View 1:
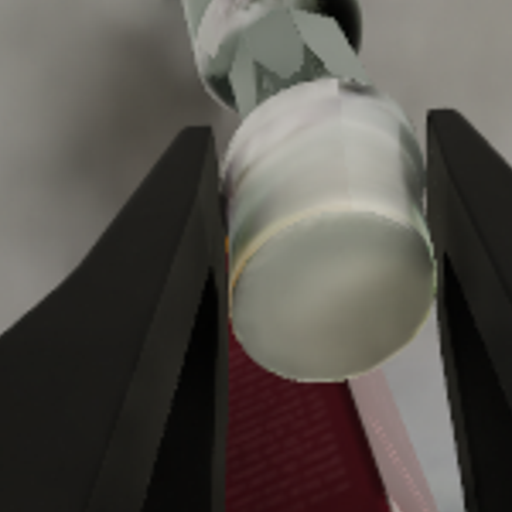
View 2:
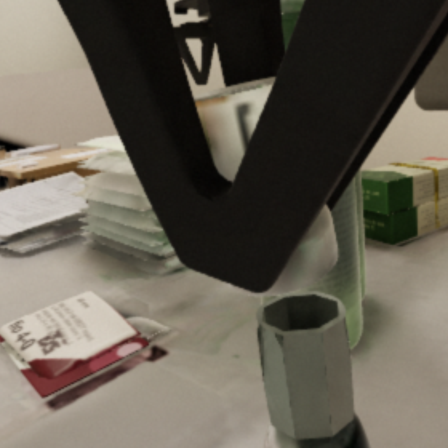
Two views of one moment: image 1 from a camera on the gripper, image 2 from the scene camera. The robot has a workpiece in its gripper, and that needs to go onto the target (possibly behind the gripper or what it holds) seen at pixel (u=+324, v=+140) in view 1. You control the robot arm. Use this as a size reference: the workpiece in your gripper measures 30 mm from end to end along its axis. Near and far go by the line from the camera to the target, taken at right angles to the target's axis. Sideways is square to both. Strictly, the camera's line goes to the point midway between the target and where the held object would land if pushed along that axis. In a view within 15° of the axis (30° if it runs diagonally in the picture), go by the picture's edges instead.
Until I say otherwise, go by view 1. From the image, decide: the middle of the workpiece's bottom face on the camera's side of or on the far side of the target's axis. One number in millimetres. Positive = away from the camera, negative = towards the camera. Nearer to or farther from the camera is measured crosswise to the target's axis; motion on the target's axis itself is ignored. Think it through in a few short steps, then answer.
View 1: leading end at (319, 167), target at (324, 140)
View 2: leading end at (280, 263), target at (300, 311)
Let g be the gap along the axis, d the offset away from view 1's camera, and s the offset to the right in view 1
s ≈ -1.6 mm
In view 1 it looks 2.5 mm out along the axis: 0.46 g + 0.89 d + 0.01 s = 2.5
In view 2 it looks 8.3 mm out along the axis: 0.89 g - 0.07 d + 0.45 s = 8.3
Solving: g = 10.0 mm, d = -2.3 mm
=> -2.3
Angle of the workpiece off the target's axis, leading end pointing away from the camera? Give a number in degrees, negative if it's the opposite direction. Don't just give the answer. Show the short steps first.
If it were straight, the workpiece would be seen about 29° from end-on
It's seen about 23° from end-on
Its back end leans 29 - 23 = 6° towards the camera, so its leading end points away from the camera
=> +6
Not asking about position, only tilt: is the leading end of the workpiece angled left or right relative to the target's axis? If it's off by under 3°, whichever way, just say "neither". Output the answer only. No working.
right
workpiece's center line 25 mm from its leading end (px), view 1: (330, 276)
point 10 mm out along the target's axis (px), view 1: (340, 178)
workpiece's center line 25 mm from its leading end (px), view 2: (244, 116)
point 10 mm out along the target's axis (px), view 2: (295, 259)
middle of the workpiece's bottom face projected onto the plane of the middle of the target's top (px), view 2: (286, 316)
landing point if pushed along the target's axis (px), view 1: (304, 129)
